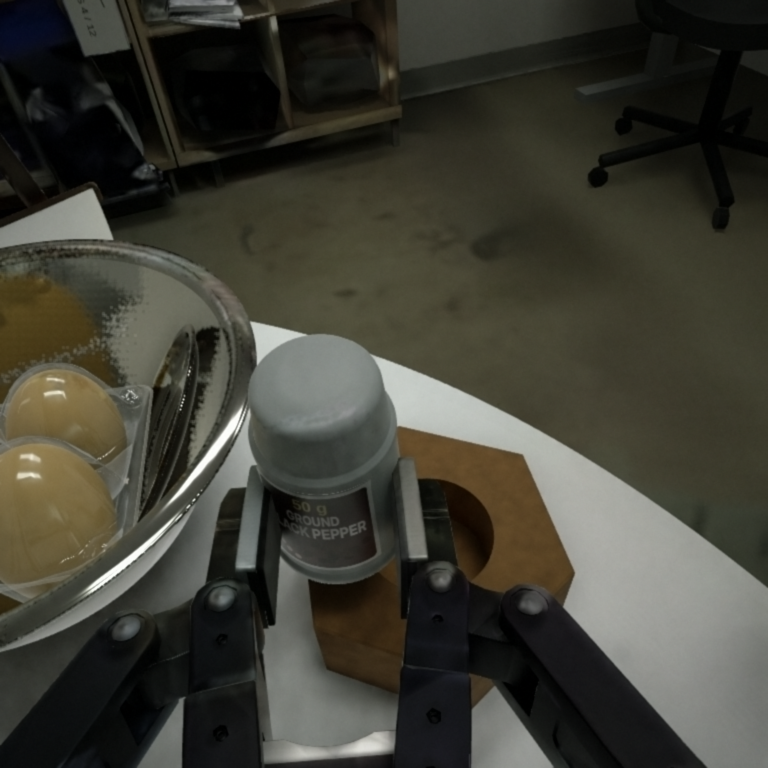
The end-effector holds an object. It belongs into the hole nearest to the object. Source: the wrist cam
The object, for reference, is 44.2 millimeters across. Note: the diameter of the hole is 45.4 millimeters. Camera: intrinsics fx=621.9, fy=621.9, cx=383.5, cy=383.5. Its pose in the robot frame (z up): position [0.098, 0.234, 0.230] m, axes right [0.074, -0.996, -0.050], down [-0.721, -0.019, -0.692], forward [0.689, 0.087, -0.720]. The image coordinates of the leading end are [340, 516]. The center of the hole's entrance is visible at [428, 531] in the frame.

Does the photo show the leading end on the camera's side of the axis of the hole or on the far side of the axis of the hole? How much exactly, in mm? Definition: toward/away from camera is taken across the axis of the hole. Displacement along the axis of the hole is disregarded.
camera's side, 5.6 mm
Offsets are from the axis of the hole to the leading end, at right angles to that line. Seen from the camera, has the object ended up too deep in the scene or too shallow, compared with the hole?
Too shallow
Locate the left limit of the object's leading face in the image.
[270, 522]
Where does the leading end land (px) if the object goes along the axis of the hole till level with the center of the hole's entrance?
[347, 553]
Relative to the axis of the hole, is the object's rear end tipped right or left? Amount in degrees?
right, 0.8°
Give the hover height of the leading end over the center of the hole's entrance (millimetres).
23.6 mm
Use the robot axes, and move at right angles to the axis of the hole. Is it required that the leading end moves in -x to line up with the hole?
no
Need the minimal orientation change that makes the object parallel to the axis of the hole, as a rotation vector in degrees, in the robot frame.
[-2, 5, 0]
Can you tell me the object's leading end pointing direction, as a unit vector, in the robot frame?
[0.08, 0.03, -1.00]
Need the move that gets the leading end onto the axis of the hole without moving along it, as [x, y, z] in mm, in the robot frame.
[9.8, -27.6, 0.0]
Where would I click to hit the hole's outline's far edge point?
[421, 478]
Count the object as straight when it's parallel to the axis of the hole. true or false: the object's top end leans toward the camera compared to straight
true
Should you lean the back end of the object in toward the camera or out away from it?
away
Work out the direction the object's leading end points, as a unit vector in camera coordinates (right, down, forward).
[0.03, 0.63, 0.78]
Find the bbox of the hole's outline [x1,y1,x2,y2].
[363, 478, 493, 593]
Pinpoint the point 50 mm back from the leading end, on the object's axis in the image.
[323, 425]
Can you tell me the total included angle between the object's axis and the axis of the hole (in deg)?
4.9°
